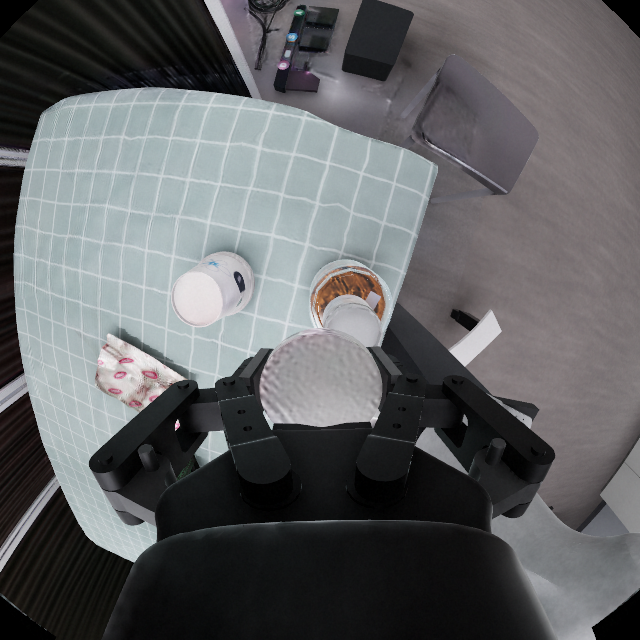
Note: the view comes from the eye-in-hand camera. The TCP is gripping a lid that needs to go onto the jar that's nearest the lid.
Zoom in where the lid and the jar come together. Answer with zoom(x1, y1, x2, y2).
zoom(180, 220, 440, 480)
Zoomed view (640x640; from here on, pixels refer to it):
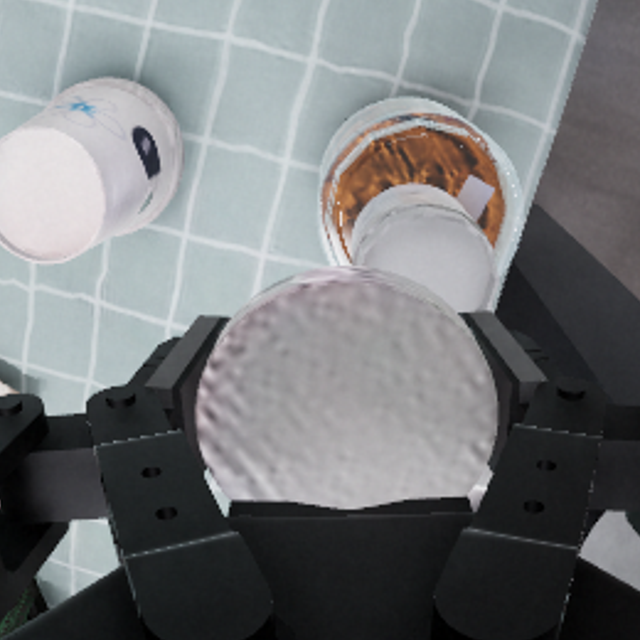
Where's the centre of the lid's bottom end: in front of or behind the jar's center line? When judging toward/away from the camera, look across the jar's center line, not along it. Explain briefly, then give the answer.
Leading end at [346, 403], jar at [427, 283]
Gap along the axis ≈ 101.1 mm
Pushed straight on, it lands at [338, 243]
Its miss has a component of 58.4 px toward the viewer
Scale that way ≈ 2.91 px/mm
Offset = 58.4 / 2.91 = 20.1 mm
Answer: in front
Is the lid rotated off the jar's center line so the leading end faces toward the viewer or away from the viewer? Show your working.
Leading end at [346, 403]
10 mm back along its center line: [347, 427]
If it were straight, that would be at [347, 431]
The difference has a component of 3.9 px toward the viewer
At about 4.74 px/mm, that's 3.9 / 4.74 = 0.8 mm
Its back end leans asin(0.8 / 10) = 5° that way, so its leading end points away from the viewer
Answer: away
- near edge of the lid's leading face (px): [312, 268]
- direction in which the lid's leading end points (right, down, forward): [-0.01, -0.22, 0.97]
